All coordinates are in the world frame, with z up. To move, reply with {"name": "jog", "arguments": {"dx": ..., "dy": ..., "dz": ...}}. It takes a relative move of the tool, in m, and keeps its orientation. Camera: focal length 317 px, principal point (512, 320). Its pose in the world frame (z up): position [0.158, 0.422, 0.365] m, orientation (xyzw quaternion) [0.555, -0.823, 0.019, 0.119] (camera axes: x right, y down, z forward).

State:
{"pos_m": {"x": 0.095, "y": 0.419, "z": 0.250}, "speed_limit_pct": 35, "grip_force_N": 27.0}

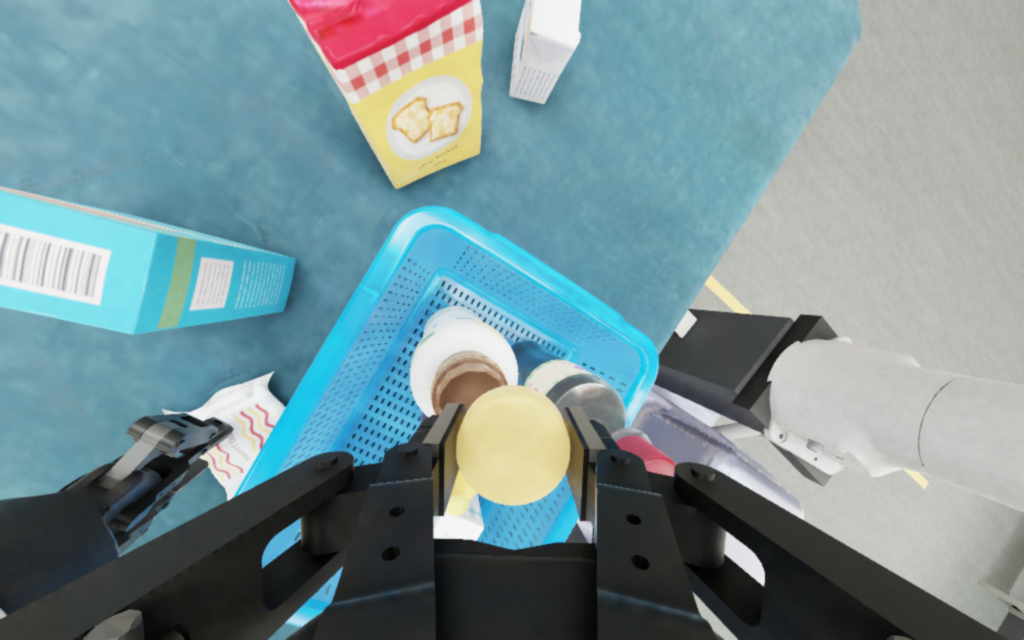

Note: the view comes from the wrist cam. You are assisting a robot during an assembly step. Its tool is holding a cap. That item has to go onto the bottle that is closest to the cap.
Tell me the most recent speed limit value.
35%
